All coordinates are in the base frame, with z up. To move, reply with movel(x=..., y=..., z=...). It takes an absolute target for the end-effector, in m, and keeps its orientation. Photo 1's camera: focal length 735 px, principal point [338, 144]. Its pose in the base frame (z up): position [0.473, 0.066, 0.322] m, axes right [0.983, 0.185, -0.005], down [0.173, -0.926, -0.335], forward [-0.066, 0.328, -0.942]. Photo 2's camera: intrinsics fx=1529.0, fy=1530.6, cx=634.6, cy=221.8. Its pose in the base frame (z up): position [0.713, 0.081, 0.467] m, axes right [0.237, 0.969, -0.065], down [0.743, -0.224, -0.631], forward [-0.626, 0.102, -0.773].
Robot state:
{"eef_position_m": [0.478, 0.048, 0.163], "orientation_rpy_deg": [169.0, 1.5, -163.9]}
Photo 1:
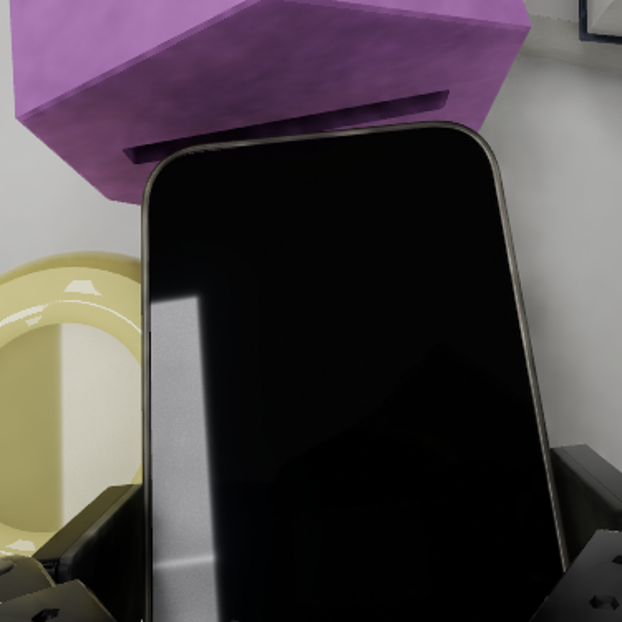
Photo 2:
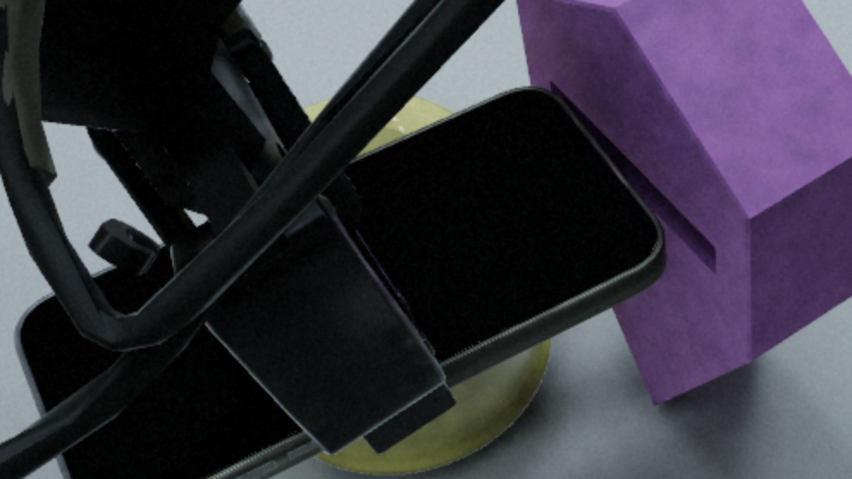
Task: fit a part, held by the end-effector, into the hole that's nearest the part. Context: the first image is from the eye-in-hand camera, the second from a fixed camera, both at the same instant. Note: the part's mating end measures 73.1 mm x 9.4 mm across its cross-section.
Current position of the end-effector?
[0.478, 0.048, 0.163]
